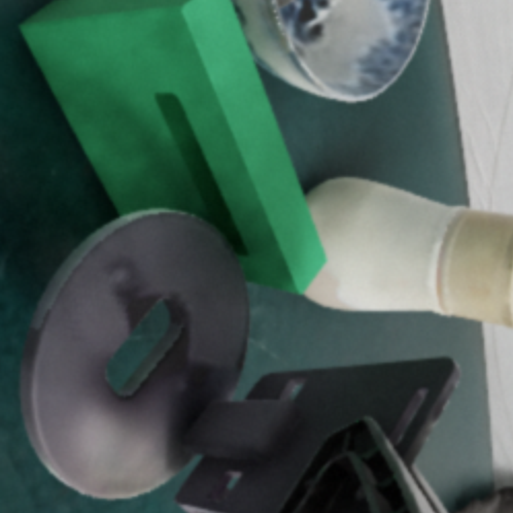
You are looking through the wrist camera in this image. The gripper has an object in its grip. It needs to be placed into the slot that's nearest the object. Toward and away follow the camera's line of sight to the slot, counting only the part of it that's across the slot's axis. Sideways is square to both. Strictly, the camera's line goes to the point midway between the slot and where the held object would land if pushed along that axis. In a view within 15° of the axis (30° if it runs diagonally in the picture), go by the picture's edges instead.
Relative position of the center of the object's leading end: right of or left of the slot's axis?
Right
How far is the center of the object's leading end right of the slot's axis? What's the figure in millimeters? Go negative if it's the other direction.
22.2
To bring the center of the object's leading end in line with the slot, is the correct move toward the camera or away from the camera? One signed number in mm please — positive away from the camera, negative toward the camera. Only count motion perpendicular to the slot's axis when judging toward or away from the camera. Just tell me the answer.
-16.6
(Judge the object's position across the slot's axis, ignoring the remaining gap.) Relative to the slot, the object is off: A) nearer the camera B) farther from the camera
B
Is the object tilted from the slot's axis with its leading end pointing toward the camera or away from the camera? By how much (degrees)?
Toward, 1 degree
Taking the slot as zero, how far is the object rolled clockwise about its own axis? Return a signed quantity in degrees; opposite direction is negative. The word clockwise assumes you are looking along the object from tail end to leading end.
1
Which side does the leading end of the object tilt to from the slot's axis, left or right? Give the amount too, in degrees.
0 degrees
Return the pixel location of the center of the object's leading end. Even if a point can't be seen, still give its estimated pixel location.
(232, 256)
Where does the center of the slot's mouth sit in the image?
(204, 179)
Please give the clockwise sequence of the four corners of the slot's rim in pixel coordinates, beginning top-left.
(152, 92), (176, 93), (250, 257), (227, 253)
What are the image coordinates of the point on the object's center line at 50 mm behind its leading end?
(136, 373)
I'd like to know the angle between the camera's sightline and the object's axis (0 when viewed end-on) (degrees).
61 degrees
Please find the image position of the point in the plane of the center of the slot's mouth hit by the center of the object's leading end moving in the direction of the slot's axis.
(238, 248)
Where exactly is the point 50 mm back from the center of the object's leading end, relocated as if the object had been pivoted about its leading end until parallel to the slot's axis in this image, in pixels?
(135, 372)
